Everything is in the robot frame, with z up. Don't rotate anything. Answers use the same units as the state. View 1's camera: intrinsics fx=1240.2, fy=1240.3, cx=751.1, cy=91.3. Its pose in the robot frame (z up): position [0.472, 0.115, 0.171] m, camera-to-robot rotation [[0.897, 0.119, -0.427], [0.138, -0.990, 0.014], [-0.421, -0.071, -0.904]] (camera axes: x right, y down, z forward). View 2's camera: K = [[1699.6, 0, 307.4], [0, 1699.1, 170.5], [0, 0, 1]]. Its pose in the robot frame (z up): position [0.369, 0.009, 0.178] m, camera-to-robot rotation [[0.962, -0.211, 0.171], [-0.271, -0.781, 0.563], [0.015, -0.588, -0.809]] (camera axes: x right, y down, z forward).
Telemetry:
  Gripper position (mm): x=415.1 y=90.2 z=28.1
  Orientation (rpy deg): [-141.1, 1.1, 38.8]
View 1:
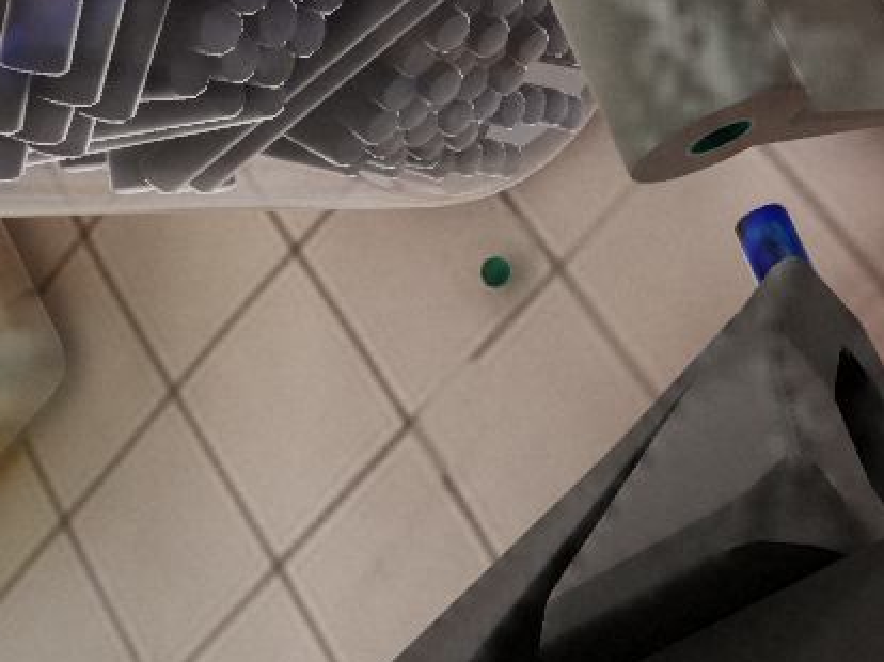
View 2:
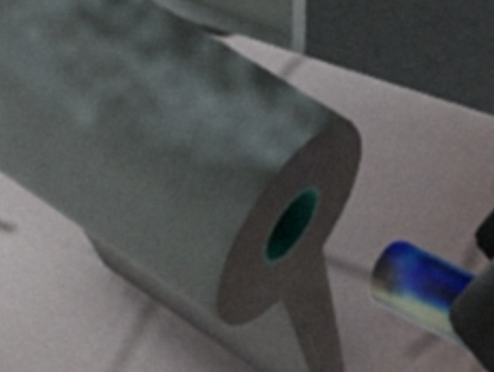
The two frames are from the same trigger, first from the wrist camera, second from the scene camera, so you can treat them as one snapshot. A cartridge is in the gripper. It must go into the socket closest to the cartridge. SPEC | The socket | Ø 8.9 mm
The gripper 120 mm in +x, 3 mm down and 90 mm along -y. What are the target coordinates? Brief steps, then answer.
Now at x=415.1 y=90.2 z=28.1
Move by x=120.0 y=-90.0 z=-3.0
x: 415.1 + 120.0 = 535.1
y: 90.2 - 90.0 = 0.2
z: 28.1 - 3.0 = 25.1
Answer: x=535.1 y=0.2 z=25.1
